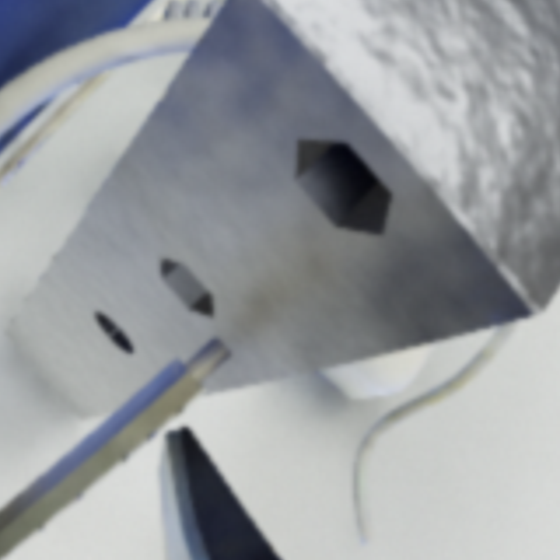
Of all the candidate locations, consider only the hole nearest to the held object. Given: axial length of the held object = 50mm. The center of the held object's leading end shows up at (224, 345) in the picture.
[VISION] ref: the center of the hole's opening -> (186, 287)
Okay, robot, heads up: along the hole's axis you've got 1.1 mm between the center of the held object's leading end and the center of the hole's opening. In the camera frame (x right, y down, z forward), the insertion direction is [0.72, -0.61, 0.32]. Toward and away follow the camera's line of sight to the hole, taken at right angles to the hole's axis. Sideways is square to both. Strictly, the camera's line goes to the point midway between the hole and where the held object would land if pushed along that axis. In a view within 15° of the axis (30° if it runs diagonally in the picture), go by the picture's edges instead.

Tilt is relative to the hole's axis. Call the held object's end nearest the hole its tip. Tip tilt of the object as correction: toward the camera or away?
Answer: As correction, the tip should be tilted 18° away from the camera.
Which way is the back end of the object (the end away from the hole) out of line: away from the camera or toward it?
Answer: Away from the camera
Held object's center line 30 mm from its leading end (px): (31, 511)
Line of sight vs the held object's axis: 88 deg
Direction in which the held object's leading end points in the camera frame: [0.74, -0.67, 0.01]
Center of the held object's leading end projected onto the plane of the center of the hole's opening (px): (230, 338)
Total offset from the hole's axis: 7.9 mm
